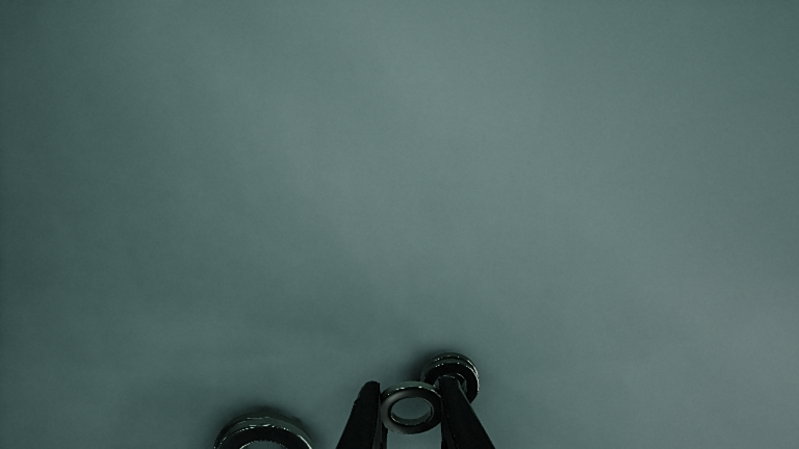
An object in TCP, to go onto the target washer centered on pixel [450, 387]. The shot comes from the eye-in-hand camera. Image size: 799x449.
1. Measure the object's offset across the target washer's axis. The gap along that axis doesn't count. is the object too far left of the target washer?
yes
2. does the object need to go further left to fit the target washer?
no
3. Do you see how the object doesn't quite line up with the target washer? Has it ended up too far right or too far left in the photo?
It's ended up too far left.
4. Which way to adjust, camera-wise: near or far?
Far.
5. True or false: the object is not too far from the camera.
True
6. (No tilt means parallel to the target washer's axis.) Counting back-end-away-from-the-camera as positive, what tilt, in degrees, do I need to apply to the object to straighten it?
-10.9 degrees
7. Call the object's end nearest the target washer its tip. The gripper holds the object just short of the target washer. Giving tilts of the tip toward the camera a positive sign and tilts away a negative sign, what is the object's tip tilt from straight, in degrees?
+10.9°
